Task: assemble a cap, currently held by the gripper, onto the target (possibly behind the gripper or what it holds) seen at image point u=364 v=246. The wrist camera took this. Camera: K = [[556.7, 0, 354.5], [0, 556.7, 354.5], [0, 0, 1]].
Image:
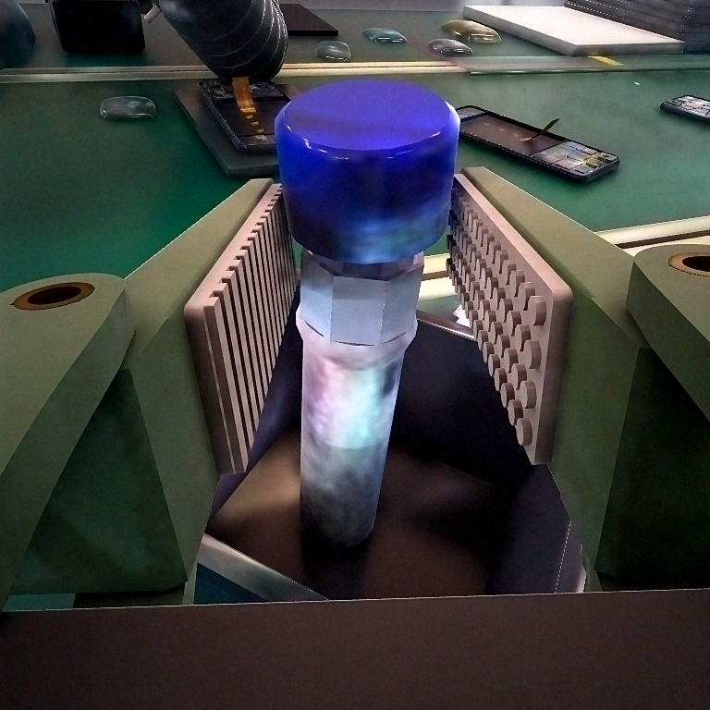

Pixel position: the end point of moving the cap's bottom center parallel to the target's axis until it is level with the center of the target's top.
[363, 251]

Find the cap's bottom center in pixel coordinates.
[367, 214]

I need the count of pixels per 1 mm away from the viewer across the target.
2.2

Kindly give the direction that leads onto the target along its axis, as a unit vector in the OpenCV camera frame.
[-0.08, 0.76, 0.65]

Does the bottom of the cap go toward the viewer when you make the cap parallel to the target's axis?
yes

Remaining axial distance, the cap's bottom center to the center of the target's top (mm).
8.9 mm

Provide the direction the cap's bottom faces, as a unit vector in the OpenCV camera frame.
[0.02, 0.69, 0.73]

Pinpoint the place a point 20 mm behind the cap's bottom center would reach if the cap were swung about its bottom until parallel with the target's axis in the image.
[376, 116]

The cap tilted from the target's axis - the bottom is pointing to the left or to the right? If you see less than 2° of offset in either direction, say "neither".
right

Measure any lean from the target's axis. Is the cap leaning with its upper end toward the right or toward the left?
Its upper end is leaning toward the left.

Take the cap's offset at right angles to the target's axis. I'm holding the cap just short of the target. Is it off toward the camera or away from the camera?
It's off toward the camera.

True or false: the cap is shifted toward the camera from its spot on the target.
True
